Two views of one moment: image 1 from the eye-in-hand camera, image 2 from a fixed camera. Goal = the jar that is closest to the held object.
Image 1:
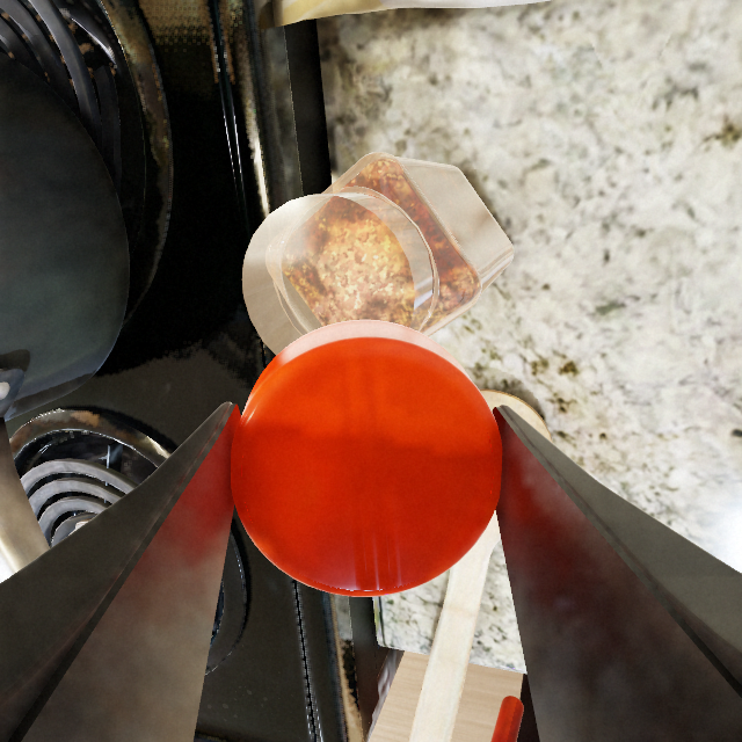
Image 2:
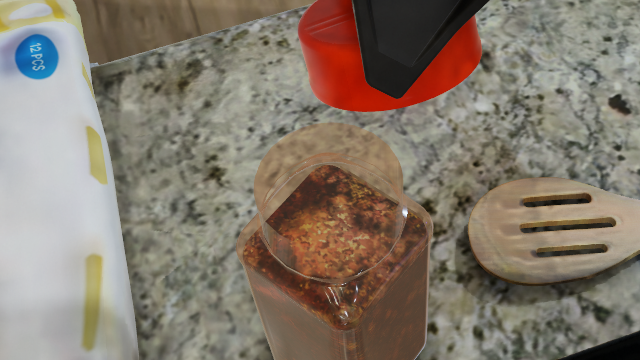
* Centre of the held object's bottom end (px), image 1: (364, 439)
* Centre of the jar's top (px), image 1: (323, 292)
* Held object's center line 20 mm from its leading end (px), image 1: (368, 473)
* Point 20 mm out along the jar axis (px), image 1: (289, 305)
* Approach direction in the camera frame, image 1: [0.34, -0.29, 0.90]
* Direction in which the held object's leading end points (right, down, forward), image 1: [-0.06, -0.22, 0.97]
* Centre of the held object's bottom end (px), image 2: (394, 65)
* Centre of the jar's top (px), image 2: (328, 181)
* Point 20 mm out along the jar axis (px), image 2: (323, 147)
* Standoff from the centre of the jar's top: 26 mm
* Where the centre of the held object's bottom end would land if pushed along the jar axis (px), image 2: (395, 114)
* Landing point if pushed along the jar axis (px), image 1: (397, 402)
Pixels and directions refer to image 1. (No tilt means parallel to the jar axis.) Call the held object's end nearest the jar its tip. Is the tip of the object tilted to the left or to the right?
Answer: The tip is tilted to the left.
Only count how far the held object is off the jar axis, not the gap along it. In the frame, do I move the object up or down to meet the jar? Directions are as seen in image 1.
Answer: up
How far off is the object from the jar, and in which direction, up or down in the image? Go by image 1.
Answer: 29 mm down
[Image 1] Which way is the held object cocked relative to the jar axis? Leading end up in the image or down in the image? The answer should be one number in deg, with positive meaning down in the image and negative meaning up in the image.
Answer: 5
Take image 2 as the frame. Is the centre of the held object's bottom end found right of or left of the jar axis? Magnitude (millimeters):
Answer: Right, 25 mm
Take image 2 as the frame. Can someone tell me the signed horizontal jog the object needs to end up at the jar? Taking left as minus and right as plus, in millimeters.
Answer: -25 mm
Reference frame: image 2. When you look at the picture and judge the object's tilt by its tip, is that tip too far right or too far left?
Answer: The tip is too far right.
